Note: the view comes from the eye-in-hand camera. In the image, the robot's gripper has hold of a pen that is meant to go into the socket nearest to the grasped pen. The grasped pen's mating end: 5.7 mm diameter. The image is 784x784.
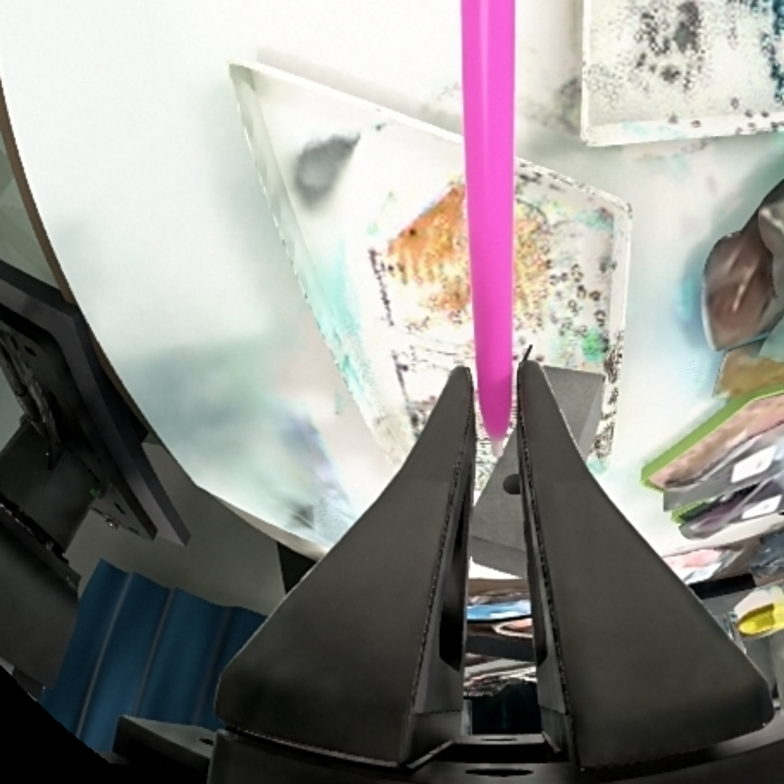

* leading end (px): x=497, y=452
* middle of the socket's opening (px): x=515, y=484
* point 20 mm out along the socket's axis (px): x=506, y=439
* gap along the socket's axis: 13 mm
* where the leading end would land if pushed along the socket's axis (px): x=504, y=480
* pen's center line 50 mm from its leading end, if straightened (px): x=462, y=287
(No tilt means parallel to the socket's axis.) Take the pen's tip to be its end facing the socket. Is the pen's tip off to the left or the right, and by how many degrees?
The left, 5°
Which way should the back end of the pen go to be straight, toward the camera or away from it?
Away from the camera, by 7°.
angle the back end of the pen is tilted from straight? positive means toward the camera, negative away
+7°
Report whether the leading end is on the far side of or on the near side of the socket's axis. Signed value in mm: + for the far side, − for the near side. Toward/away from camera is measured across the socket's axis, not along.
2
